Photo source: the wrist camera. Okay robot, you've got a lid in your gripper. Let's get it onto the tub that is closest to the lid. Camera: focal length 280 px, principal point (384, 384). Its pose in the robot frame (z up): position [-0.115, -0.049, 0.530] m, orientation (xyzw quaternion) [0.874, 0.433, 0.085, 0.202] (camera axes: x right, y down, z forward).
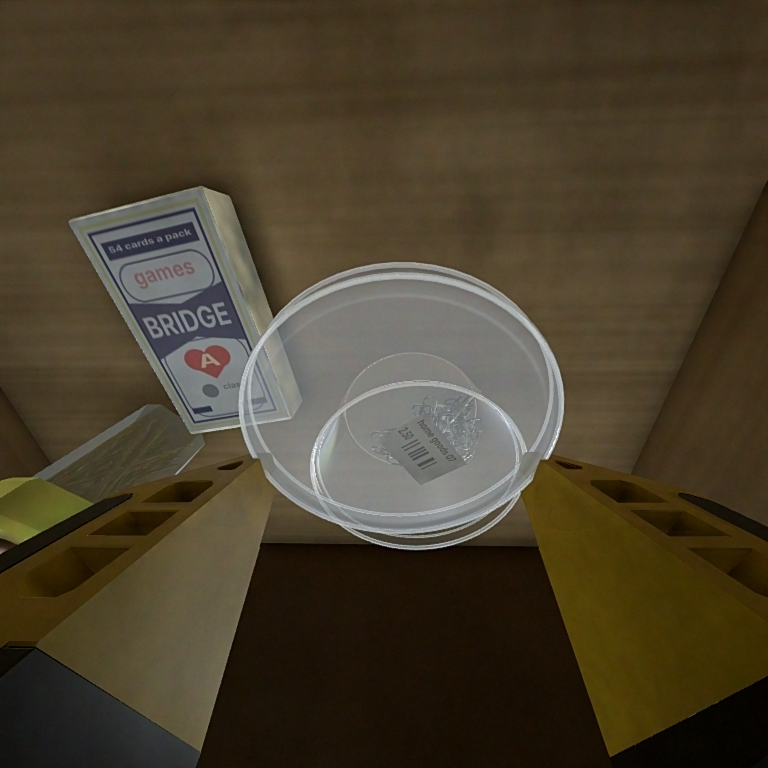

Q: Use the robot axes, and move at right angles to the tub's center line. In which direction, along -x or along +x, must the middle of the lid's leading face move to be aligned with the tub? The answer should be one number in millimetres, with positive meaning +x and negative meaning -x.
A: 31

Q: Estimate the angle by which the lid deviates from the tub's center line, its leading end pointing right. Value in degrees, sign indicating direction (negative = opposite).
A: 0.3

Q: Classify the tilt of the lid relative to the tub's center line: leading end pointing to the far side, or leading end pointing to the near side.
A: near side

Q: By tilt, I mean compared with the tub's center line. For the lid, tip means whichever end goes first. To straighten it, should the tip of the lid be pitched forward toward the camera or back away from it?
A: The tip should be pitched back away from the camera.

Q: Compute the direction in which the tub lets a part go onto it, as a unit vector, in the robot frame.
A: [0.00, 0.00, -1.00]

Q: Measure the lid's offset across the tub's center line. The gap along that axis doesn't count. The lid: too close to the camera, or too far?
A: Too close

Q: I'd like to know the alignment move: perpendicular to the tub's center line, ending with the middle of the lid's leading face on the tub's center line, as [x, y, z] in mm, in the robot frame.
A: [31.2, -13.3, 0.0]

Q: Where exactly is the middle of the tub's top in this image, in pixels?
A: (417, 479)

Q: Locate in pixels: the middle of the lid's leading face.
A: (397, 421)

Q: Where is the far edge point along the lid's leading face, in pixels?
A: (406, 514)

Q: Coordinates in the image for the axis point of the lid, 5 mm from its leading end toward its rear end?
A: (397, 431)

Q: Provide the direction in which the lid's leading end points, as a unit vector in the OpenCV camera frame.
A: [0.03, -0.50, 0.87]

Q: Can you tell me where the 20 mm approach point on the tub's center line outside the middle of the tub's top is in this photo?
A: (421, 524)

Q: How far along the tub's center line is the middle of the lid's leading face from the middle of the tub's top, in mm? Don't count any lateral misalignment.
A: 9 mm

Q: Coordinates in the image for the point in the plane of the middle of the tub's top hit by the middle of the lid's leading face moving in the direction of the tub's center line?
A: (397, 407)
